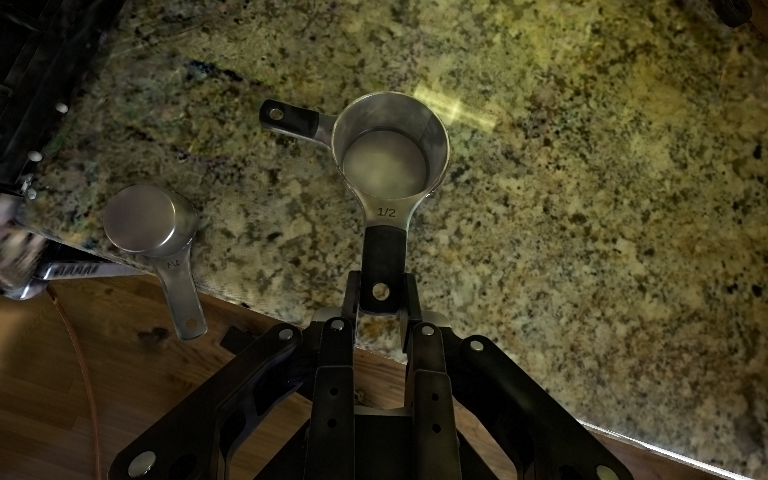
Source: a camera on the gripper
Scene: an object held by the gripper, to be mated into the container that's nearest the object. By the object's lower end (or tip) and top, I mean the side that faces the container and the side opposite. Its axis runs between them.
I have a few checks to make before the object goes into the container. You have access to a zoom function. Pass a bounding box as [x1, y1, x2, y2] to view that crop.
[250, 50, 510, 310]
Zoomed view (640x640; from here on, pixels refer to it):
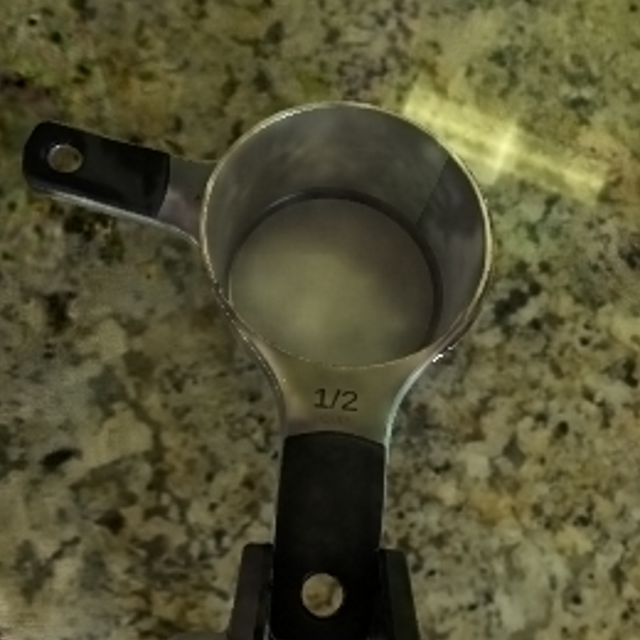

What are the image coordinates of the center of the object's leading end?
(333,292)

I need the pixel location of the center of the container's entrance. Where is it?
(361,242)

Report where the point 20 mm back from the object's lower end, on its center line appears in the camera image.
(341,259)

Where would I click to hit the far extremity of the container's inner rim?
(398,121)

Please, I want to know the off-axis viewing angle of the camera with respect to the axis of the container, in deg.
23

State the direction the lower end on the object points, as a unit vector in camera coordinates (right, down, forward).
[-0.10, 0.19, 0.98]

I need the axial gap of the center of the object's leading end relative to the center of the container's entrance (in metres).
0.0136

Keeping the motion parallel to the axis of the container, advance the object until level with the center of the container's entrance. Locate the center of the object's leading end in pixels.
(329,306)

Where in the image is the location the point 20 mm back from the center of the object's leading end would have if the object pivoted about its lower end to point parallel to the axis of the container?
(340,267)

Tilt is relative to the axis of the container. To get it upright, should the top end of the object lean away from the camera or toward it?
toward

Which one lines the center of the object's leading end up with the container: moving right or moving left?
right

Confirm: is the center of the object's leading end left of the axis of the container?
yes

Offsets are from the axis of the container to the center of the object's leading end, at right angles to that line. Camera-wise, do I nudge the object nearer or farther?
farther

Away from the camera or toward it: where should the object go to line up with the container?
Away from it
